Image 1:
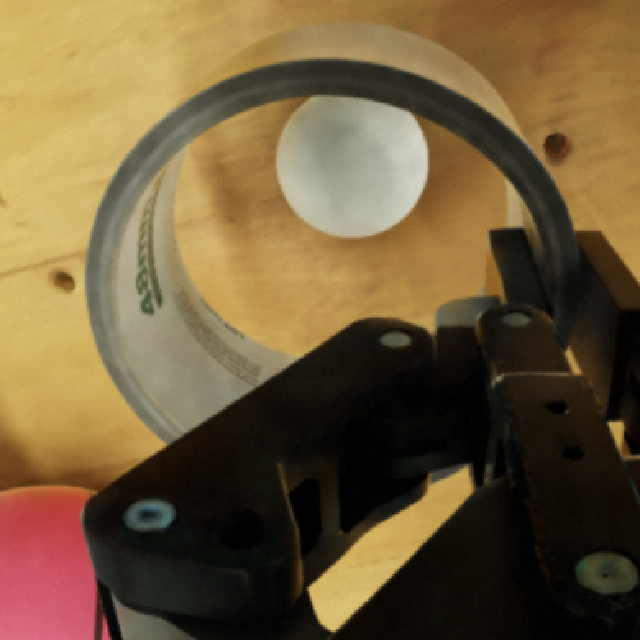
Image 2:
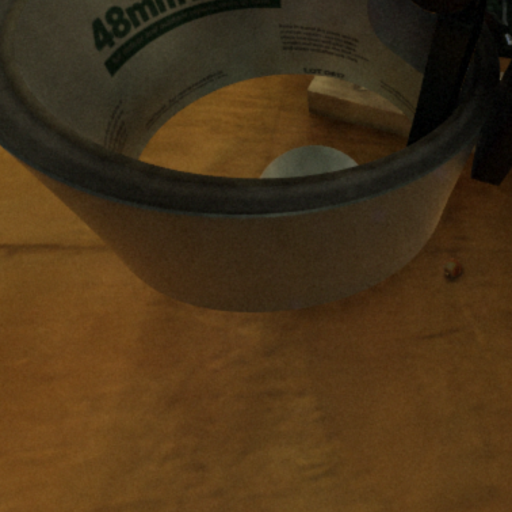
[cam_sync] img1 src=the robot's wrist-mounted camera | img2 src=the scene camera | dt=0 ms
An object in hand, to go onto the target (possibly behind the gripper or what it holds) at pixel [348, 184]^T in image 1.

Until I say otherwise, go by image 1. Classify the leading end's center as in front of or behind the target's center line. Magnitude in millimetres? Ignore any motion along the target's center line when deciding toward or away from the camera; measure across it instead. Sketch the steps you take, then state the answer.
Image 1: leading end at [336, 213], target at [348, 184]
Image 2: leading end at [298, 158], target at [312, 168]
Let g be the gap along the axis, d the offset away from image 1's camera, and s the offset to the right in image 1
s ≈ -1.6 mm
In image 1 it looks 7.1 mm out along the axis: 0.31 g + 0.95 d + 0.01 s = 7.1
In image 2 it looks 3.4 mm out along the axis: 0.59 g - 0.66 d - 0.47 s = 3.4
Solving: g = 9.4 mm, d = 4.4 mm
Final answer: 4.4 mm behind
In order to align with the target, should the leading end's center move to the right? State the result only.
yes
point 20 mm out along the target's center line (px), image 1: [344, 212]
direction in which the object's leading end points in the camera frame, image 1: [0.01, -0.29, 0.96]
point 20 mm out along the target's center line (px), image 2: [310, 127]
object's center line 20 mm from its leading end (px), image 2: [293, 111]
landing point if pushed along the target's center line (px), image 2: [300, 176]
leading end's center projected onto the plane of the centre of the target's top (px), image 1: [339, 200]
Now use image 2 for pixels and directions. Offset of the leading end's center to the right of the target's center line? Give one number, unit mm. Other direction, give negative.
-3.9
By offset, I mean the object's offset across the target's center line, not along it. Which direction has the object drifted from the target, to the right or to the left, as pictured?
It has drifted to the left.
